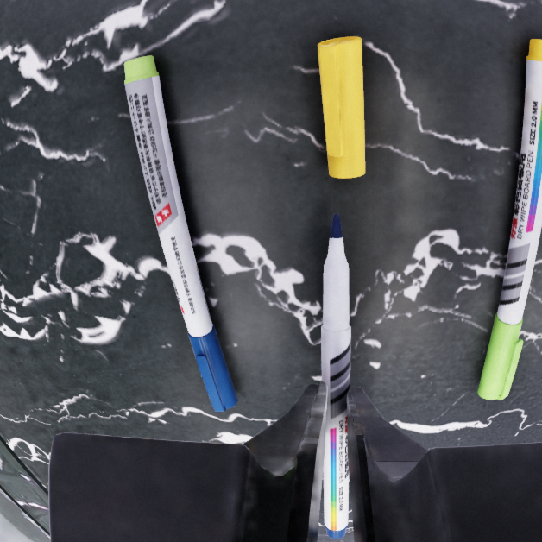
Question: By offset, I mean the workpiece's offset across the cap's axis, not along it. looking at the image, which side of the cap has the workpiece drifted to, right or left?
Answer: left
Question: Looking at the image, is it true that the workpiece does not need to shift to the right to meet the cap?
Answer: No
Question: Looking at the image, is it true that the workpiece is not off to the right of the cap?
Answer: Yes
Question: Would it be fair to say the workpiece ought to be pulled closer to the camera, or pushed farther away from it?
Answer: pushed
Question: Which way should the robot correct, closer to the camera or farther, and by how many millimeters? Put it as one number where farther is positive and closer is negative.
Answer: +3 mm
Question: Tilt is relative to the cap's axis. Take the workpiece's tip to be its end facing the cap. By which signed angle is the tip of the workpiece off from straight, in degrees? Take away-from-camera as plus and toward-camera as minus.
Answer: +16.1°
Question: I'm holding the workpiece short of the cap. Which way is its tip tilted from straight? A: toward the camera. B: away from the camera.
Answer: B
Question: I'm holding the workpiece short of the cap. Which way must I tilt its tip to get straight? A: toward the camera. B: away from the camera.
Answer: A
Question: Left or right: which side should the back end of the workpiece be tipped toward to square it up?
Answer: Right
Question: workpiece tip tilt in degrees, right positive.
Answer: 3.7
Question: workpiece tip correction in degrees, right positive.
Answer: -3.7
